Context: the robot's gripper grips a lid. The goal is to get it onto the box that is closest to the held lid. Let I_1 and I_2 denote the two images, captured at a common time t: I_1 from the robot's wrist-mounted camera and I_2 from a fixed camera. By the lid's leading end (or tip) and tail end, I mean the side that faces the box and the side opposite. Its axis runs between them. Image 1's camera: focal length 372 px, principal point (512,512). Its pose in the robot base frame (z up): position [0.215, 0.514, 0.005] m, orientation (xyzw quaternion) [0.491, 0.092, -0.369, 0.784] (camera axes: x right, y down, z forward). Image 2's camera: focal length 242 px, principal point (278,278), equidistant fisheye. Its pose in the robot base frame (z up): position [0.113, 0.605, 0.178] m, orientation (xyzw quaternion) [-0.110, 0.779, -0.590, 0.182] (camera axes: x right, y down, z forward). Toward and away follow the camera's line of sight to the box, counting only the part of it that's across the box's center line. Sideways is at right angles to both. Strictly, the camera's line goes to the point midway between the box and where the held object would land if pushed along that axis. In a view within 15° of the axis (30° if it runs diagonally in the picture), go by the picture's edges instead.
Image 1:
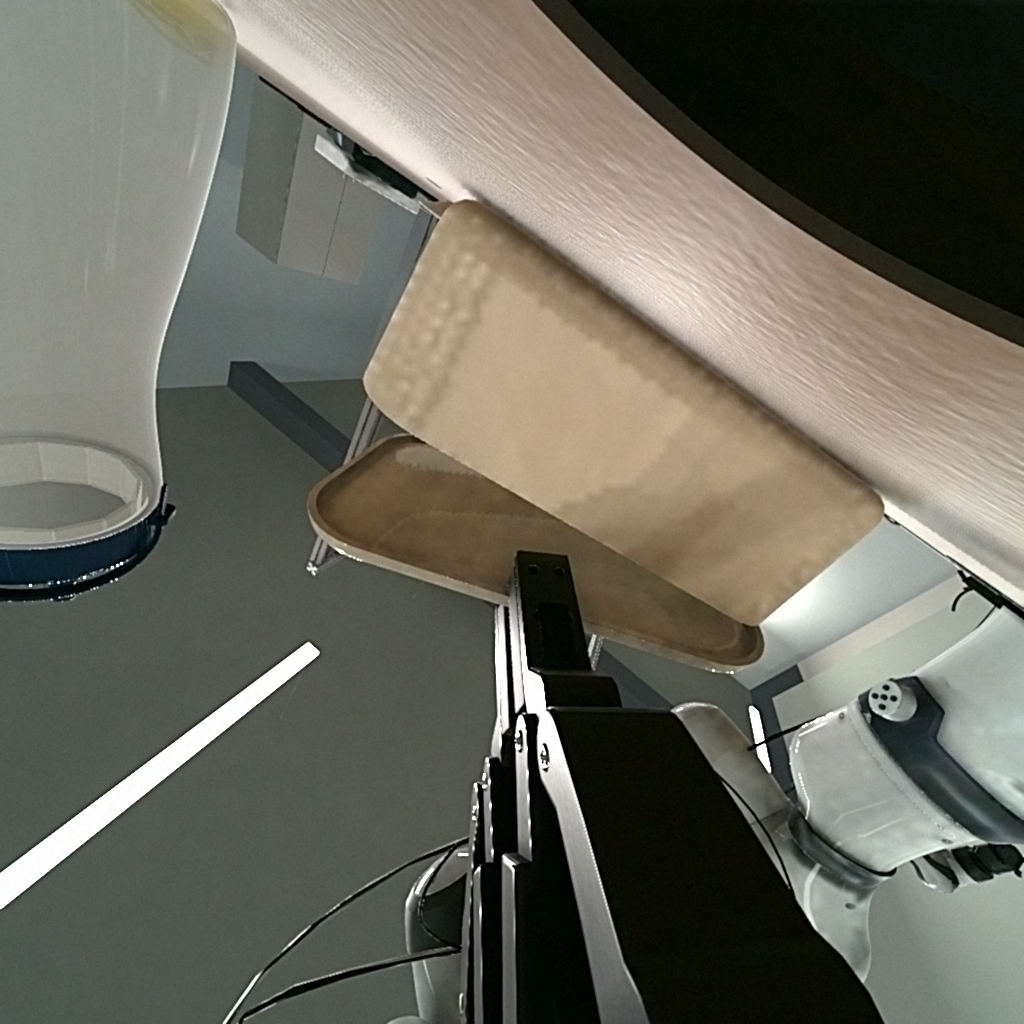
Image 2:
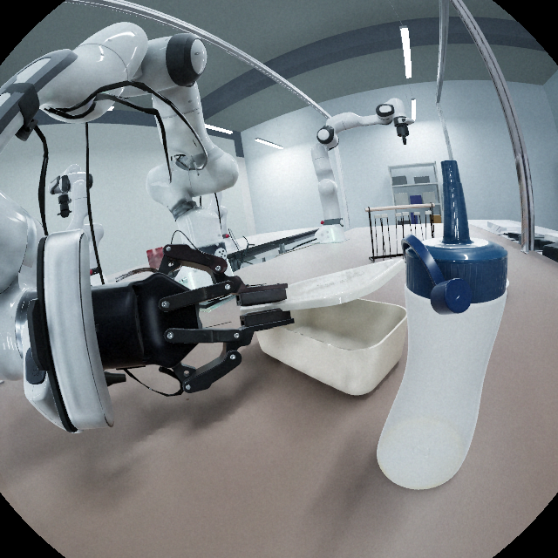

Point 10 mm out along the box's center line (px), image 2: (321,303)
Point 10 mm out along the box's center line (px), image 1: (569,483)
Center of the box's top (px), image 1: (581,468)
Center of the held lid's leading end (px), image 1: (545,520)
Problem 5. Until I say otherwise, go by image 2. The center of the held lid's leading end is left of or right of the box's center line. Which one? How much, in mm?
6 mm left
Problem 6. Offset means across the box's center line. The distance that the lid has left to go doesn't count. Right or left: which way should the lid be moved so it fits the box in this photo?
right
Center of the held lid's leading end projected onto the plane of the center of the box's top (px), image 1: (580,476)
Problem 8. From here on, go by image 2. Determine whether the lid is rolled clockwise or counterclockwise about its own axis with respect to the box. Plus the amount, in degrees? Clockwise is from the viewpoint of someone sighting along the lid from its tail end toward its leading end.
3 degrees counterclockwise
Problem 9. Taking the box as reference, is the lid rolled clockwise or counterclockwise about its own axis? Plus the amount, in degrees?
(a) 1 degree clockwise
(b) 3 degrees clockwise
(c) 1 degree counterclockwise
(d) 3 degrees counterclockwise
d
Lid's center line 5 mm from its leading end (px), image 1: (542,528)
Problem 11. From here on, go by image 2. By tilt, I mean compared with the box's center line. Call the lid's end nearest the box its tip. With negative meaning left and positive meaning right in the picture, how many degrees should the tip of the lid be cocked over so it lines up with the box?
-12°
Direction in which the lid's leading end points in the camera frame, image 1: [0.28, -0.82, -0.50]
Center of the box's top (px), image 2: (322,311)
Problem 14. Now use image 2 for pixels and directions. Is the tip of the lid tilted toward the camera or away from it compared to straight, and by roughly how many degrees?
Toward the camera, 8°
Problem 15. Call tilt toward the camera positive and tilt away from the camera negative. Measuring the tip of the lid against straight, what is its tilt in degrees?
+8°
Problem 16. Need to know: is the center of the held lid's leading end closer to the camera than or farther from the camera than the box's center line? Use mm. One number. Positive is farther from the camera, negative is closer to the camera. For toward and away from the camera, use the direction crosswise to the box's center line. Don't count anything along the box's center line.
-8
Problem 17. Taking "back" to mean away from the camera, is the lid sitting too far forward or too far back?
too far forward
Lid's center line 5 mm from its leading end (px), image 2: (314,287)
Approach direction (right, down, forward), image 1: [0.51, -0.70, -0.50]
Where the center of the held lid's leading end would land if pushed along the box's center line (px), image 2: (318,314)
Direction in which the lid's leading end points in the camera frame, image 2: [0.34, 0.94, 0.06]
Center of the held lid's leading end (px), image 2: (315,291)
